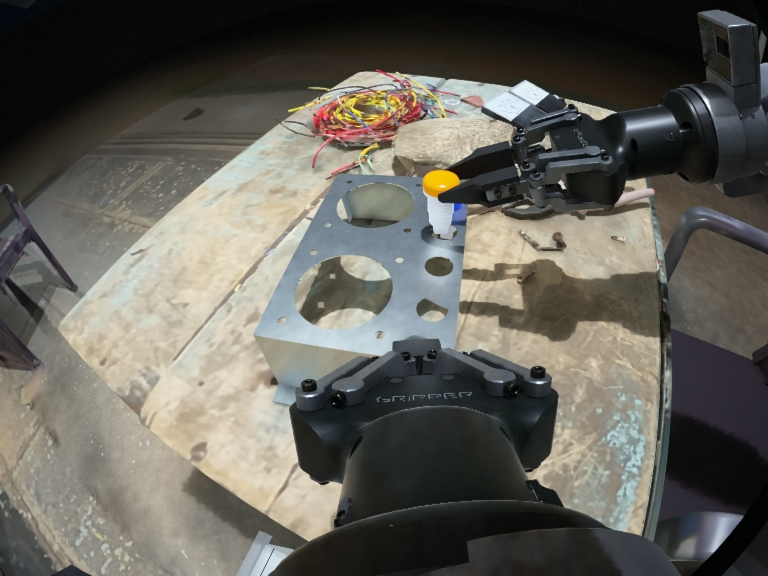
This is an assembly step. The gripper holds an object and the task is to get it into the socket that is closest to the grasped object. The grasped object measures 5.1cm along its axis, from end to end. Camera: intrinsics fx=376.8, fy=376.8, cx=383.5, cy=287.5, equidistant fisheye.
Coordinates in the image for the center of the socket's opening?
[444, 231]

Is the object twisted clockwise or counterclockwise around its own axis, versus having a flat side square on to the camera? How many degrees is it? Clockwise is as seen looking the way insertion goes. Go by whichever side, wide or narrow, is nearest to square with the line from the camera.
Counterclockwise, 7°

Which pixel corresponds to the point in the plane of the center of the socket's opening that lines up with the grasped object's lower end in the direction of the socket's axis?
[439, 231]

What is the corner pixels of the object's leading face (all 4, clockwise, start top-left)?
[432, 224], [446, 223], [448, 234], [433, 235]

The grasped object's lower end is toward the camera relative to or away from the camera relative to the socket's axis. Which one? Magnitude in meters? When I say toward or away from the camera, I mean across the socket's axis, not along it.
Toward, 0.001 m

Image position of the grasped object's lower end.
[440, 229]

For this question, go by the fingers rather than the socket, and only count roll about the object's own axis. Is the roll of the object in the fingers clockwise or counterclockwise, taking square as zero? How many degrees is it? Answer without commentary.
Counterclockwise, 8°

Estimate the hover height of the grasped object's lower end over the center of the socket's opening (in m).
0.003 m

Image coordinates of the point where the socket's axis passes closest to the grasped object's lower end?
[444, 228]

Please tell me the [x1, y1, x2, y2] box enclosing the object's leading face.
[432, 223, 448, 235]

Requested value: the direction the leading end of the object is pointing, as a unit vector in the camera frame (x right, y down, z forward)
[0.08, 0.65, 0.75]

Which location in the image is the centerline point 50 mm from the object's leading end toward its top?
[441, 177]
